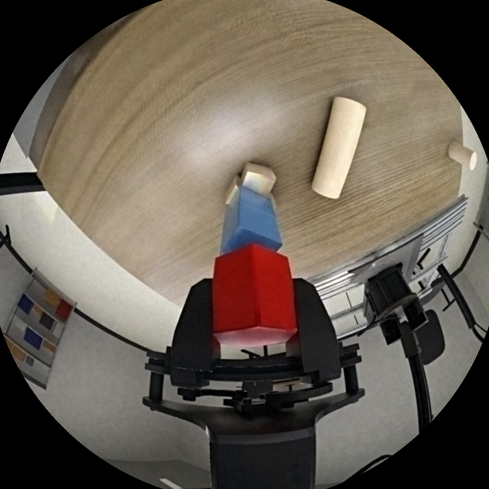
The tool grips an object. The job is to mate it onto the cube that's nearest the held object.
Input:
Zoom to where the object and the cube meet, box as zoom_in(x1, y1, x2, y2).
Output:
zoom_in(180, 180, 350, 350)
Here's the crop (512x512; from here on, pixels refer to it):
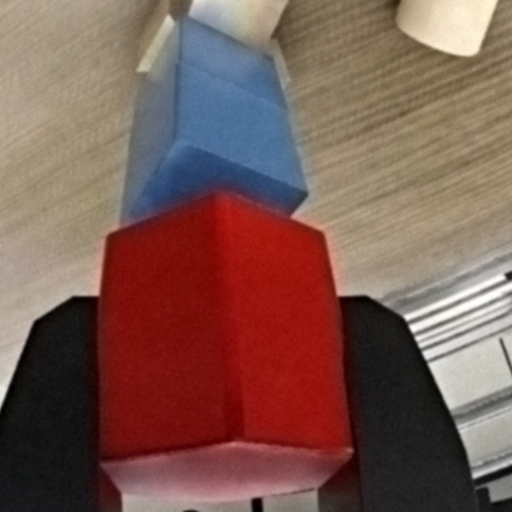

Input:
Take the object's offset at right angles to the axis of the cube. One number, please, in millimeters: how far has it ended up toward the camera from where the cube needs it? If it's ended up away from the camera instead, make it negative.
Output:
-1.9 mm

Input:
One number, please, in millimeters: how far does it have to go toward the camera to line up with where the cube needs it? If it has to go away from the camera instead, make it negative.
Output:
+1.9 mm

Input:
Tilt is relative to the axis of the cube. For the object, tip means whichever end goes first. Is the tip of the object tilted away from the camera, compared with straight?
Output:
No

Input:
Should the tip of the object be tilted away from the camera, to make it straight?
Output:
Yes
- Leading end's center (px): (215, 268)
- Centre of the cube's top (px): (210, 218)
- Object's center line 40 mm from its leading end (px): (223, 477)
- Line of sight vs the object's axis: 56°
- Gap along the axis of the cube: 0.0119 m
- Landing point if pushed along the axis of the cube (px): (212, 224)
